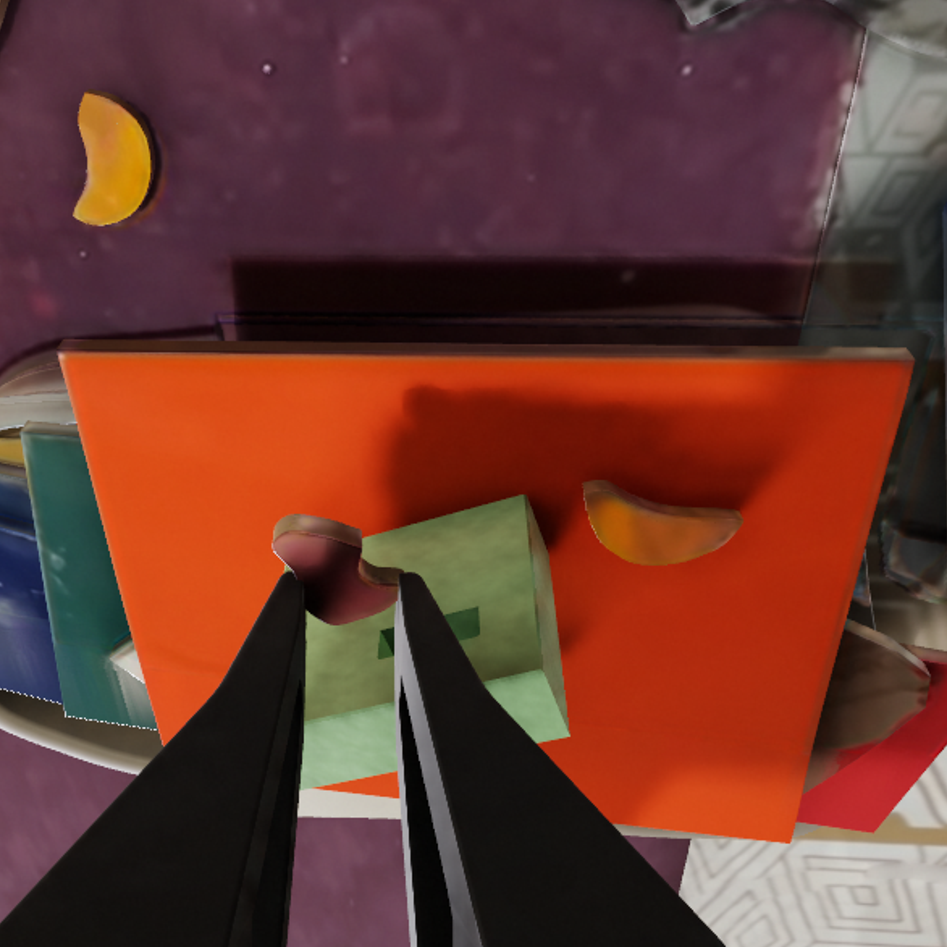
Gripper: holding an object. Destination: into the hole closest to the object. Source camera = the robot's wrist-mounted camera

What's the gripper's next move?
Tilt the object's back end 10° to the right and 7° away from the viewer, pivoting on its leading end. Move the object 6.6 mm to the right and 13.5 mm away from the viewer. Then guide it straight in.

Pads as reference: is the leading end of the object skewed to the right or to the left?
right

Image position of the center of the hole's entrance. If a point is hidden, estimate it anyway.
[428, 633]

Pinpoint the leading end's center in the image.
[369, 608]

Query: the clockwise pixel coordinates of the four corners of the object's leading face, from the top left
[334, 611], [404, 585], [405, 604], [334, 630]

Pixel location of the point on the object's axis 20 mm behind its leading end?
[296, 528]

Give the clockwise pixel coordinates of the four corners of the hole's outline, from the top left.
[379, 630], [479, 606], [479, 636], [376, 660]

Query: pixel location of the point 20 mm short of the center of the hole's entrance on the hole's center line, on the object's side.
[386, 547]

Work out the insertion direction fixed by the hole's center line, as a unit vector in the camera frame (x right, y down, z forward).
[0.37, 0.76, 0.53]

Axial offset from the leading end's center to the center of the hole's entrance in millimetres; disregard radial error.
20.8 mm

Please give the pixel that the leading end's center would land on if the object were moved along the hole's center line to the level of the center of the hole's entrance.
[417, 700]

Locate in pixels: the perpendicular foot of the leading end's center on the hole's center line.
[384, 543]

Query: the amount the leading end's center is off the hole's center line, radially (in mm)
15.0 mm
